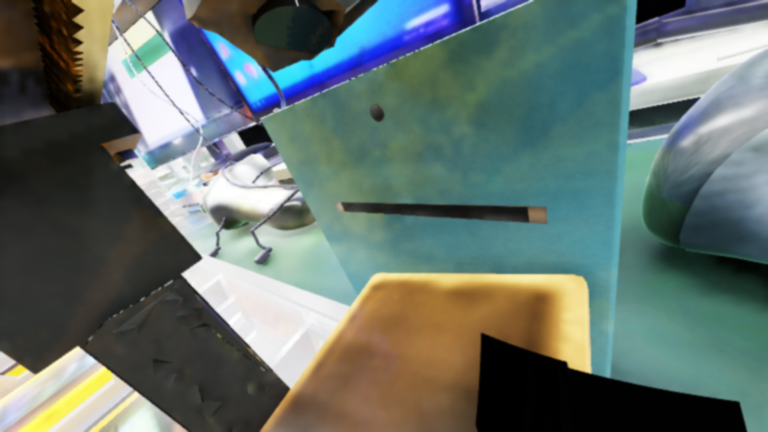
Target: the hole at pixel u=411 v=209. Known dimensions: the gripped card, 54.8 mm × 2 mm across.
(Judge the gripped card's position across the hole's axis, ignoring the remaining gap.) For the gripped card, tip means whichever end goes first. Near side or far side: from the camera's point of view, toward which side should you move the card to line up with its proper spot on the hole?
Near side

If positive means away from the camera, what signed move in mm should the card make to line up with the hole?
-5.5 mm

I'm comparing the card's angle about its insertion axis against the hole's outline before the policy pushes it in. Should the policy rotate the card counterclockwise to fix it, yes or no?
No.

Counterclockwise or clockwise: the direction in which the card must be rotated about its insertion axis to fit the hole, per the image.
clockwise

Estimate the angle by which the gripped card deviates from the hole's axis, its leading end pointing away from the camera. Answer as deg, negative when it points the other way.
4

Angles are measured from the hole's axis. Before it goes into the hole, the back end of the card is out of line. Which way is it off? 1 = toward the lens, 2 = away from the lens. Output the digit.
1

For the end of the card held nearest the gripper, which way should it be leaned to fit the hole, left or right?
left

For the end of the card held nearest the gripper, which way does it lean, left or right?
right
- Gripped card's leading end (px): (454, 276)
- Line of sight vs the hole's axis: 48°
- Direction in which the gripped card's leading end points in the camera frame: [0.49, -0.56, 0.67]
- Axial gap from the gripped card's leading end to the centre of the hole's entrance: 4.9 mm
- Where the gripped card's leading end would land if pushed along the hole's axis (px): (461, 263)
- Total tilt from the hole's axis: 6°
